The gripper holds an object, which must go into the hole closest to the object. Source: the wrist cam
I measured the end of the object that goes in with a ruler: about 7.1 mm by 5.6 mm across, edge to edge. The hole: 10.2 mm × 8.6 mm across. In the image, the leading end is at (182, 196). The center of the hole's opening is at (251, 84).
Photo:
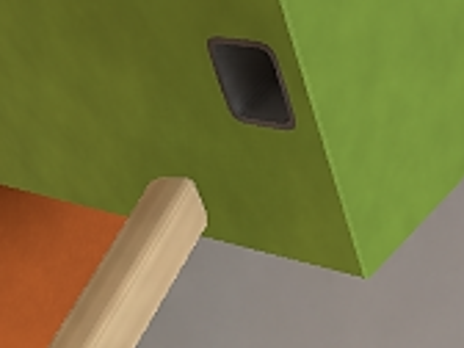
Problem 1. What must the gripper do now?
Tilt the object's back end 11° toward the top of the picture and 11° further from the camera, pivoting on its leading end. Move the object 3.7 mm toward the top of the picture and 4.2 mm nearer to the camera. Then push it straight in.
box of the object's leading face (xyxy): [150, 171, 214, 220]
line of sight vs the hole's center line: 55°
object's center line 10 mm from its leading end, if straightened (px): (124, 253)
